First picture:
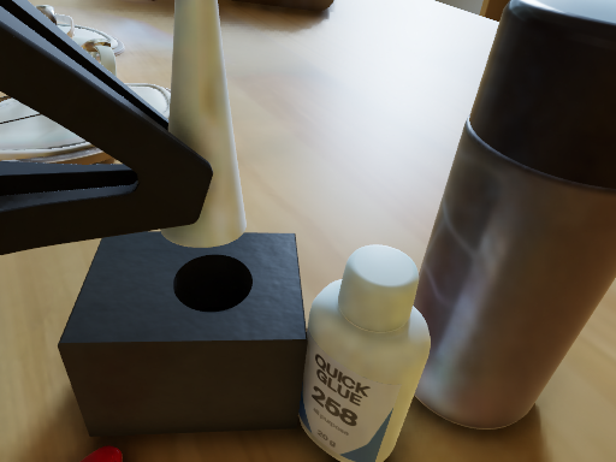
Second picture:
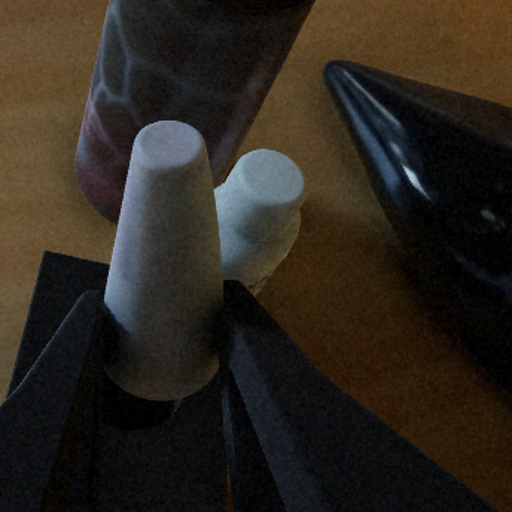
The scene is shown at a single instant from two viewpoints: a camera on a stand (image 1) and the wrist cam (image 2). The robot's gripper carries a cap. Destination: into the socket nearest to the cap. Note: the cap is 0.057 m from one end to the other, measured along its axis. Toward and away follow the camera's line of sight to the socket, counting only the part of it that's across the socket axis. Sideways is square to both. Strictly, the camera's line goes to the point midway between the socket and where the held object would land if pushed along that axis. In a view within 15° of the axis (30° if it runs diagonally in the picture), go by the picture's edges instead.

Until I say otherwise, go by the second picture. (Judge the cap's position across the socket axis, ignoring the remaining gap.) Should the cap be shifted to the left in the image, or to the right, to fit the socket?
It should be shifted to the left.
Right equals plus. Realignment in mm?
-2.3 mm
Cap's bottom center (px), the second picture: (160, 344)
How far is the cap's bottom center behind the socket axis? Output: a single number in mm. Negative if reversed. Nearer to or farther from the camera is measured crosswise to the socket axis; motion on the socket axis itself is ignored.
-0.9
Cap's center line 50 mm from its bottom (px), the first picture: (196, 20)
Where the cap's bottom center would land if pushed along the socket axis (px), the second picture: (137, 384)
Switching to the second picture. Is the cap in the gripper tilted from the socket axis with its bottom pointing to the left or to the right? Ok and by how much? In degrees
Right, 11°
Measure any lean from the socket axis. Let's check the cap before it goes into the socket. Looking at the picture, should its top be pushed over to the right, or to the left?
Right
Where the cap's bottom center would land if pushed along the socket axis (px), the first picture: (207, 285)
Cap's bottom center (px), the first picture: (204, 228)
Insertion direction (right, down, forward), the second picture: [-0.21, 0.61, 0.76]
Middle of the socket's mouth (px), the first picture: (213, 281)
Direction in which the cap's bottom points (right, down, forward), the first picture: [-0.06, 0.91, 0.42]
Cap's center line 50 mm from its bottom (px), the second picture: (168, 175)
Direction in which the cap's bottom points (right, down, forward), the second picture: [0.00, 0.64, 0.76]
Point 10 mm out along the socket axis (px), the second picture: (139, 356)
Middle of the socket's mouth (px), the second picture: (129, 375)
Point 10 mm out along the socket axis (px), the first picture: (212, 255)
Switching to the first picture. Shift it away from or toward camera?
Away
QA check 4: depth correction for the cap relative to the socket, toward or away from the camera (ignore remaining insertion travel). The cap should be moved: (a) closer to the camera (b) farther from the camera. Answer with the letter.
b
